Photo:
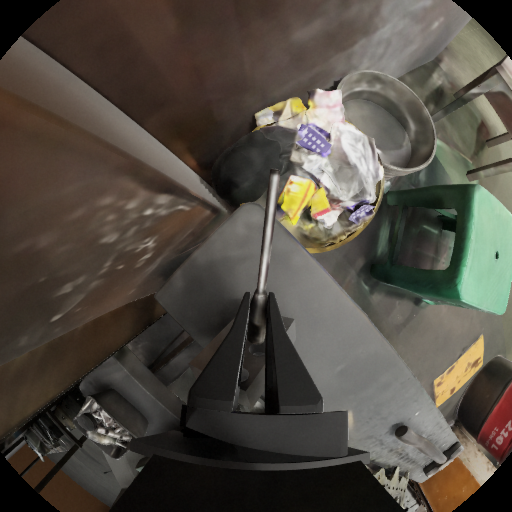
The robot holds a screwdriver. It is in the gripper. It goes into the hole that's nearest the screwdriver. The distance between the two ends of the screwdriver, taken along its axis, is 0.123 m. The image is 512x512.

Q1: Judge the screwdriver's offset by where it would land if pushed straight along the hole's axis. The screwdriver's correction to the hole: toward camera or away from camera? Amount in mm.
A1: Toward camera, 3.9 mm.
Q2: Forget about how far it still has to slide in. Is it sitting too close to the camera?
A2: No
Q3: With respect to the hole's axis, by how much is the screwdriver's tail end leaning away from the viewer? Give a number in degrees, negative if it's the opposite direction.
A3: -9.0
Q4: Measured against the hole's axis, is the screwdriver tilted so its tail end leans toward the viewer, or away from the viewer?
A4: Toward
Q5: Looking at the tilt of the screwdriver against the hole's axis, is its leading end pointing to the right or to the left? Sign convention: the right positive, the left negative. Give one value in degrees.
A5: -11.5
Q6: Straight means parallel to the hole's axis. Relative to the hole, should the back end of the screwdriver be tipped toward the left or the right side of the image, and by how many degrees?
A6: Toward the left side, 11.5 degrees
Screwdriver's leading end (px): [255, 338]
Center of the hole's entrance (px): [258, 349]
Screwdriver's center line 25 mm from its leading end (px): [258, 316]
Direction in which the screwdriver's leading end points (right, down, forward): [-0.09, 0.86, 0.50]
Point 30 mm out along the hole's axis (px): [252, 320]
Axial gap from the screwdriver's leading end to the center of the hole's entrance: 0.91 cm
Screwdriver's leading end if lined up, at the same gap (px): [256, 341]
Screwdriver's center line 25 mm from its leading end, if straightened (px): [250, 313]
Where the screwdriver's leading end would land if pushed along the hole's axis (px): [256, 346]
